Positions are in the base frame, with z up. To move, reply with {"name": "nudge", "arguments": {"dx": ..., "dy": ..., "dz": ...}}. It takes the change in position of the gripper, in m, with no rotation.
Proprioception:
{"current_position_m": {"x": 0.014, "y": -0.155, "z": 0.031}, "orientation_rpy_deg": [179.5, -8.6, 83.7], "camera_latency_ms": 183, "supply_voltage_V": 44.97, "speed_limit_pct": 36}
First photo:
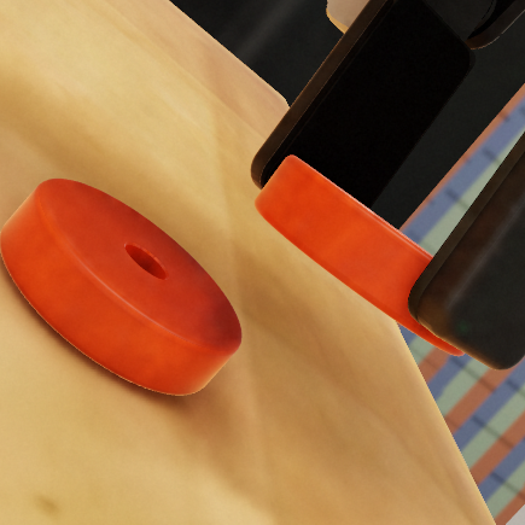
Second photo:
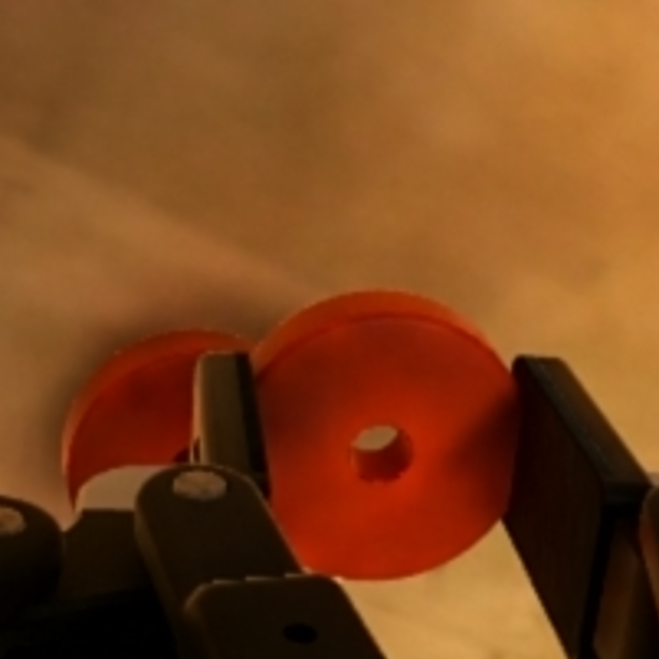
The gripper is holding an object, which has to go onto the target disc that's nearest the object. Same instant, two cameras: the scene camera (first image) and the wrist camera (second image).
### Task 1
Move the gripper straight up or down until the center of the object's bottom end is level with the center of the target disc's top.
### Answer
{"name": "nudge", "arguments": {"dx": 0.000, "dy": 0.000, "dz": -0.019}}

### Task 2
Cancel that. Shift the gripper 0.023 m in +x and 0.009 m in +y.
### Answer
{"name": "nudge", "arguments": {"dx": 0.023, "dy": 0.009, "dz": 0.000}}
